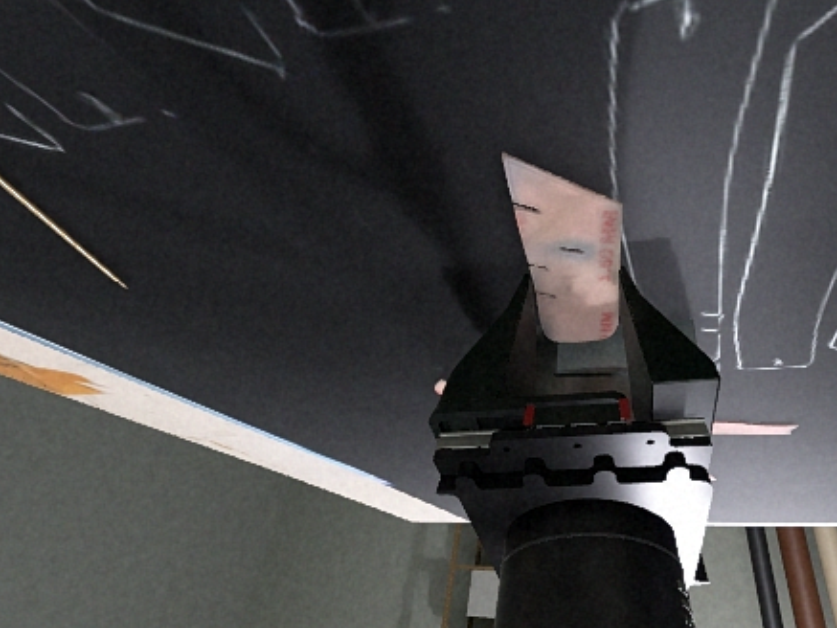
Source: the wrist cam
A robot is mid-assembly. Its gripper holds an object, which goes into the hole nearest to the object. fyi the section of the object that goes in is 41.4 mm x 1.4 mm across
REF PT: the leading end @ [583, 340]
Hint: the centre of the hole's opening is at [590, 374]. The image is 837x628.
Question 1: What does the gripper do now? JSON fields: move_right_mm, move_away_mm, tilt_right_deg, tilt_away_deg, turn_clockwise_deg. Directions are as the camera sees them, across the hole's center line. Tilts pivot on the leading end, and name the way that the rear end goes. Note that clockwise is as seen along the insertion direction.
{"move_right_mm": -0.2, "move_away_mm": -14.5, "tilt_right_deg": 0, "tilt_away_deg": -5, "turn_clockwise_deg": 4}
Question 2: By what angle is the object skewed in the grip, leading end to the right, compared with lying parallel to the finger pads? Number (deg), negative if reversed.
3
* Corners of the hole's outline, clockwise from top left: [553, 373], [629, 372], [629, 375], [552, 377]
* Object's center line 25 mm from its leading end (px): [577, 310]
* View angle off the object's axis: 39 degrees
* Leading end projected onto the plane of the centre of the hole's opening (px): [586, 353]
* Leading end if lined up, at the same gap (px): [587, 362]
